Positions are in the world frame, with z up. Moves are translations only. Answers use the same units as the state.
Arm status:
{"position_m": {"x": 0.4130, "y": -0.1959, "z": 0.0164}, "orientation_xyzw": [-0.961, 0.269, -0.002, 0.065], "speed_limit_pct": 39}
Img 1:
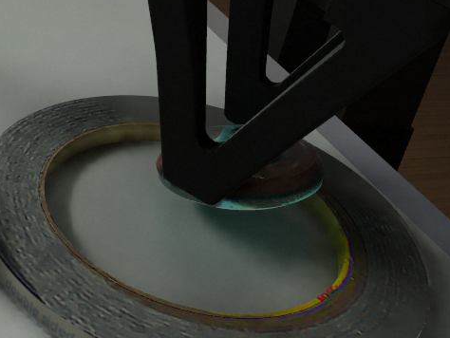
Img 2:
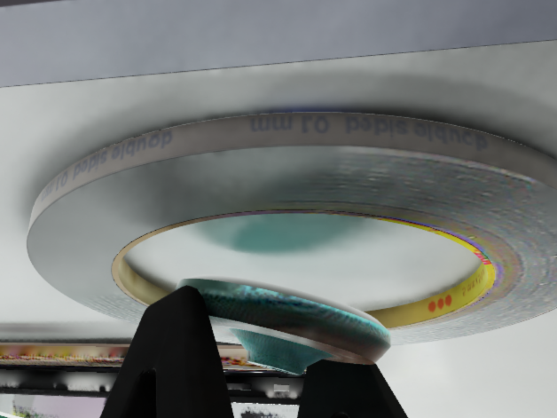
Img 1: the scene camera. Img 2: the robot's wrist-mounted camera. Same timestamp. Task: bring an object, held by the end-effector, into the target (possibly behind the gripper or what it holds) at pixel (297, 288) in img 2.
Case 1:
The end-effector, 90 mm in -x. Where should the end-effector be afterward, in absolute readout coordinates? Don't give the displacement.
{"x": 0.3230, "y": -0.1959, "z": 0.0164}

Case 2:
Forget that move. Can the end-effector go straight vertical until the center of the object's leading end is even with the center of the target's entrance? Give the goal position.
{"x": 0.4130, "y": -0.1959, "z": 0.0101}

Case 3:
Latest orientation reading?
[-0.961, 0.269, -0.002, 0.065]
